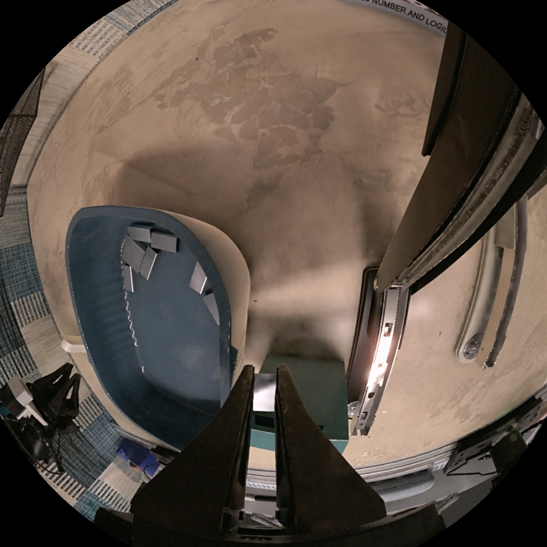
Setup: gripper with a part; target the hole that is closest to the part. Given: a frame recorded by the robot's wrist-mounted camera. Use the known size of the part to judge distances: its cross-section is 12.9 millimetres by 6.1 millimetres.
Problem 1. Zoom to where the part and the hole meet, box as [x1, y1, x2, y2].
[210, 350, 310, 450]
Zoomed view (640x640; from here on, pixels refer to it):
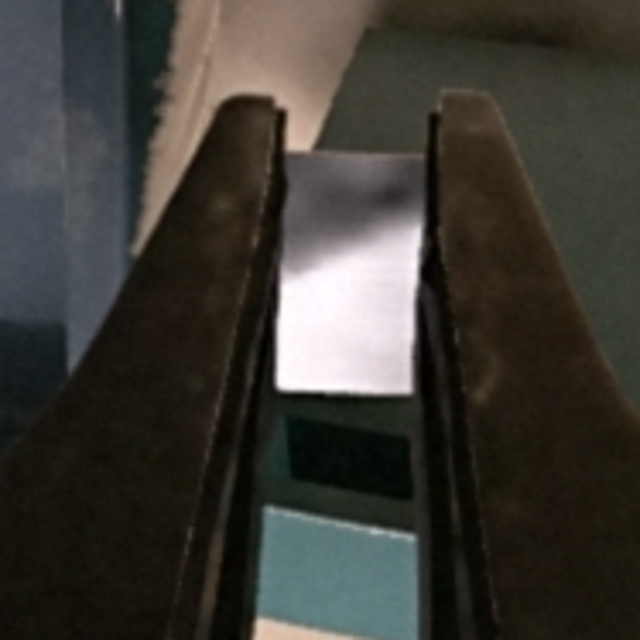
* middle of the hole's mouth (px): (346, 457)
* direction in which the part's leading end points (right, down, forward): [-0.05, 0.98, 0.18]
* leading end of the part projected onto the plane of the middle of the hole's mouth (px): (354, 456)
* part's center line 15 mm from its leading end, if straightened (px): (344, 254)

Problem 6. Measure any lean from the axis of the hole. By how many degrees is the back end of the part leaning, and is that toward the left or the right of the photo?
3.5°, toward the right.

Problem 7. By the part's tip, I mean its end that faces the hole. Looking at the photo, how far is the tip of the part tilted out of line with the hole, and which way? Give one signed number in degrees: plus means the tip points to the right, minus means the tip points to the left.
-3.5°
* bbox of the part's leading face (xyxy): [272, 339, 426, 393]
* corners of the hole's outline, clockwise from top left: (283, 413), (431, 440), (414, 502), (260, 472)
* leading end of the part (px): (349, 366)
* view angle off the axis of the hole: 34.6°
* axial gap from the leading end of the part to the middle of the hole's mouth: 14.4 mm

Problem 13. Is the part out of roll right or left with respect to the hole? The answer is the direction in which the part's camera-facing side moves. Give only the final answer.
right

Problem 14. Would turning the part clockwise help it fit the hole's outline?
Yes.

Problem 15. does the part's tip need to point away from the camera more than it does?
yes

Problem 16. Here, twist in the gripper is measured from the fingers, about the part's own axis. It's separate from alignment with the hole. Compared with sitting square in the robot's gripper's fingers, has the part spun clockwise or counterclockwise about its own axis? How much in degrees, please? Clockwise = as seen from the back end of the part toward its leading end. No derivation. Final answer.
0.7° counterclockwise
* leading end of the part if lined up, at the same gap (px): (341, 367)

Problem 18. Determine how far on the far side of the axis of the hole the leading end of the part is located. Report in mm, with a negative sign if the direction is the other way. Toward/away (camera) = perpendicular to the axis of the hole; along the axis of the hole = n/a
0.1
